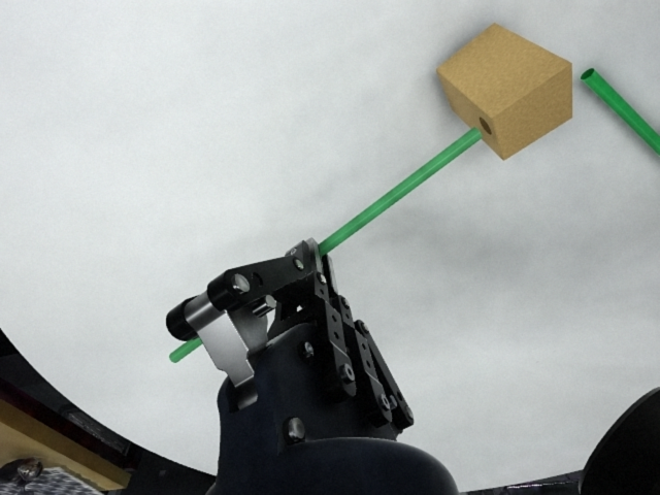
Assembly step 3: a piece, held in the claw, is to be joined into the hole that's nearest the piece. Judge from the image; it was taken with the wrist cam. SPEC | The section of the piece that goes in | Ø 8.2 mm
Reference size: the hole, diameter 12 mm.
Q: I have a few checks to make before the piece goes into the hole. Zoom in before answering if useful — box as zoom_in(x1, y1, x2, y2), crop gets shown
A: zoom_in(400, 70, 510, 180)
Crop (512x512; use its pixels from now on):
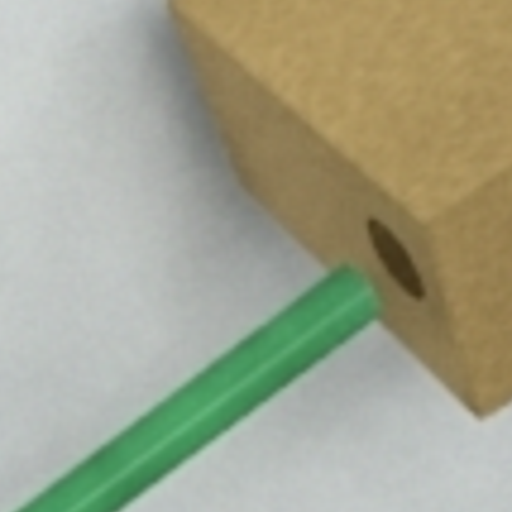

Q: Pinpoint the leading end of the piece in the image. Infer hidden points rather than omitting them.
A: (358, 291)

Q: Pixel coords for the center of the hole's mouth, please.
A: (395, 259)

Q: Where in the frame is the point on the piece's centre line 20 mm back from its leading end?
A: (219, 394)

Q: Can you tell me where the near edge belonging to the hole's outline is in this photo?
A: (406, 251)

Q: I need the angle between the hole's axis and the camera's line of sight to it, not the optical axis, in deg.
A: 76.9

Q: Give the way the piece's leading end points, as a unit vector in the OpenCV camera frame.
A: [0.79, -0.58, -0.17]

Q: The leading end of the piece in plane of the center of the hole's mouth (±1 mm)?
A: No

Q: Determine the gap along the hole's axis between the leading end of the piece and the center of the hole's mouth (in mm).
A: 5.8

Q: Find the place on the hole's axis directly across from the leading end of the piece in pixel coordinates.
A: (350, 289)

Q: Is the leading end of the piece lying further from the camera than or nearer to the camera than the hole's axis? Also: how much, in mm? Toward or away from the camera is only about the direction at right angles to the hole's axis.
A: 2.7 mm nearer

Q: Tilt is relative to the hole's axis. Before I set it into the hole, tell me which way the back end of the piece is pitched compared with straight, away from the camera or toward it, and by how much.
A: Toward the camera by 9.8°

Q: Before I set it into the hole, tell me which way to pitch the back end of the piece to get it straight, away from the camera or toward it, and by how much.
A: Away from the camera by 9.8°

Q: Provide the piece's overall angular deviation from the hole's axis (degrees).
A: 10.1
